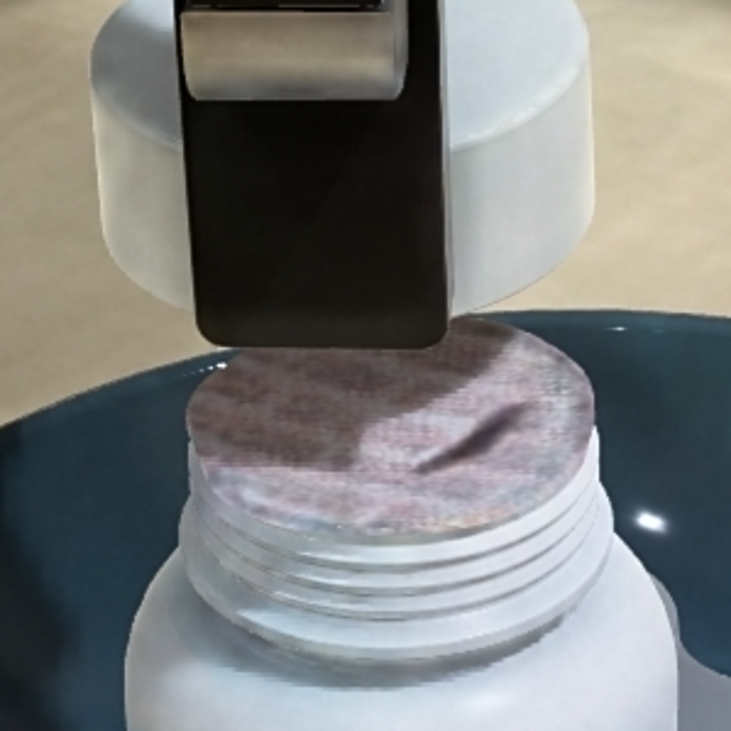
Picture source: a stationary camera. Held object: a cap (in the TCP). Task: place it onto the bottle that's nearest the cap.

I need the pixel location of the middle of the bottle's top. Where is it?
[388, 414]

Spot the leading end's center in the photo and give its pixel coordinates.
[348, 209]

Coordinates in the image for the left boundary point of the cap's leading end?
[102, 222]

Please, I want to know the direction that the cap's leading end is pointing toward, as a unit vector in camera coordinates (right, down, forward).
[0.05, 0.81, 0.59]

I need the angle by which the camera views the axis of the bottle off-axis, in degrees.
58°

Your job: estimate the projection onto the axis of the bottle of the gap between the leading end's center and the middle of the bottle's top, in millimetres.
11.7 mm

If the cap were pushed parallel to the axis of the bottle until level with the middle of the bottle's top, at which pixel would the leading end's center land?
[352, 321]

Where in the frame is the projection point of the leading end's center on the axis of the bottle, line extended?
[384, 300]

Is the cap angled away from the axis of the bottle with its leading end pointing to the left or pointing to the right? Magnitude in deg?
right, 1°

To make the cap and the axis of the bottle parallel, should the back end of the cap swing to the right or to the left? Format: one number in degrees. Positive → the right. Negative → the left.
1

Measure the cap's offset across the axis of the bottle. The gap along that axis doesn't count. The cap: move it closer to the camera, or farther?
Closer

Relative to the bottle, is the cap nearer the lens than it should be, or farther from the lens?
Farther
